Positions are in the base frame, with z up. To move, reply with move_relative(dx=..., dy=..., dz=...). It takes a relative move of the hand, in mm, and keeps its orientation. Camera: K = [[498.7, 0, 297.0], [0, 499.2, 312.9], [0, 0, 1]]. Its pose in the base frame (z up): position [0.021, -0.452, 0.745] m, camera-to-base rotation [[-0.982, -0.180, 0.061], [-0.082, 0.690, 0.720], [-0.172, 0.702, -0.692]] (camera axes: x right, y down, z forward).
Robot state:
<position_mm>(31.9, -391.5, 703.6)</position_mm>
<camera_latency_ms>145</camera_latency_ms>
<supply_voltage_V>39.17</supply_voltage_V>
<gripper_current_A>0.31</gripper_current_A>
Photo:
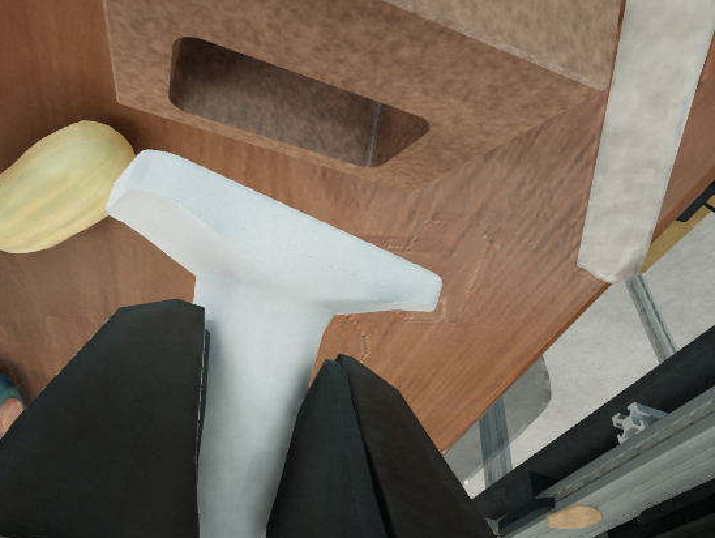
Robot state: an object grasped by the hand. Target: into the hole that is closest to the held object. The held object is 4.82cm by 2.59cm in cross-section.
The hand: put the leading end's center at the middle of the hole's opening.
move_relative(dx=5.9, dy=1.5, dz=-43.2)
